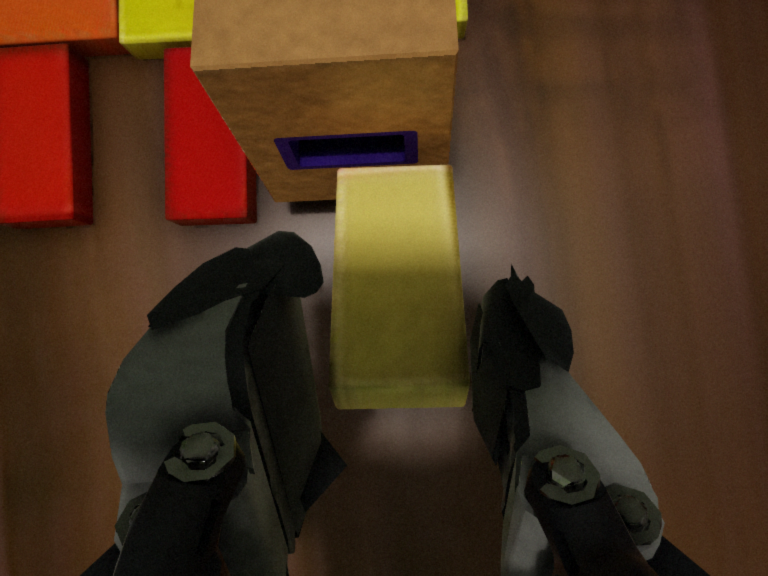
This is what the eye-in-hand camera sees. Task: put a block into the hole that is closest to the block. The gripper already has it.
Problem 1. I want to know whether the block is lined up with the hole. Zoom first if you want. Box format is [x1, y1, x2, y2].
[250, 60, 700, 510]
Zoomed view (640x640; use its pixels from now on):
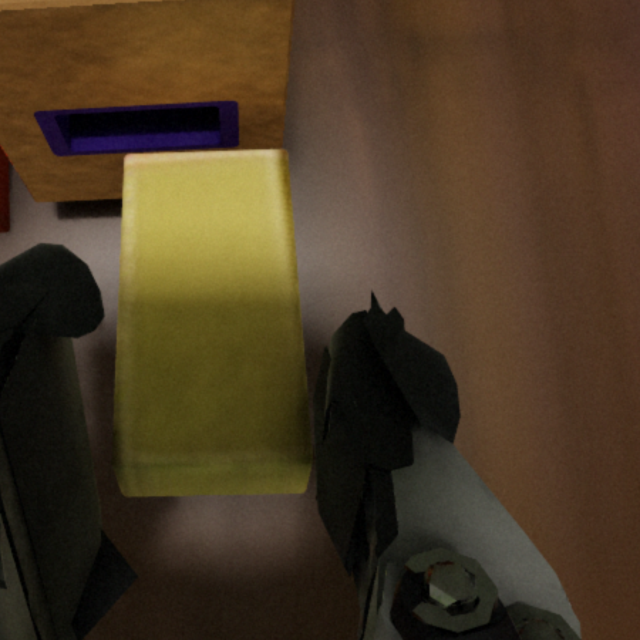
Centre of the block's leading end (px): (206,174)
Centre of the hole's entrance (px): (140,130)
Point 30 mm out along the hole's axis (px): (142,280)
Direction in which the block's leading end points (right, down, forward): [-0.01, -0.87, 0.50]
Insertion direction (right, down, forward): [-0.03, -0.97, 0.25]
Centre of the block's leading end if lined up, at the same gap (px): (141,178)
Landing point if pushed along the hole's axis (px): (205,125)
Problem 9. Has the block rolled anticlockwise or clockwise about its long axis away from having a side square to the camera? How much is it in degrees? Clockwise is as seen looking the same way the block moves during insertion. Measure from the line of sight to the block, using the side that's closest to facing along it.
Anticlockwise, 1 deg
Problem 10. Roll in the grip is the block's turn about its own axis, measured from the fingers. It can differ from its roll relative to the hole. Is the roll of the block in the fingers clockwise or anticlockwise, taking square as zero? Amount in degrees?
0 deg
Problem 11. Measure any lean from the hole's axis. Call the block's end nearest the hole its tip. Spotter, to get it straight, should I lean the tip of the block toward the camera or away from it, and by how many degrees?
Toward the camera, 15°
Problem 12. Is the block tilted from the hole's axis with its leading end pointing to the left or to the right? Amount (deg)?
Right, 1 deg
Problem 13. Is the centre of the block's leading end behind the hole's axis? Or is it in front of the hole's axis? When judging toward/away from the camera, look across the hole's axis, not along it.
In front
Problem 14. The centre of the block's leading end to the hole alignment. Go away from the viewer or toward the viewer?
Away
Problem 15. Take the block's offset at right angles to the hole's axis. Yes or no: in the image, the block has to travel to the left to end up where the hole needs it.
Yes
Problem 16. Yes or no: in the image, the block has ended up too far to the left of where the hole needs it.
No
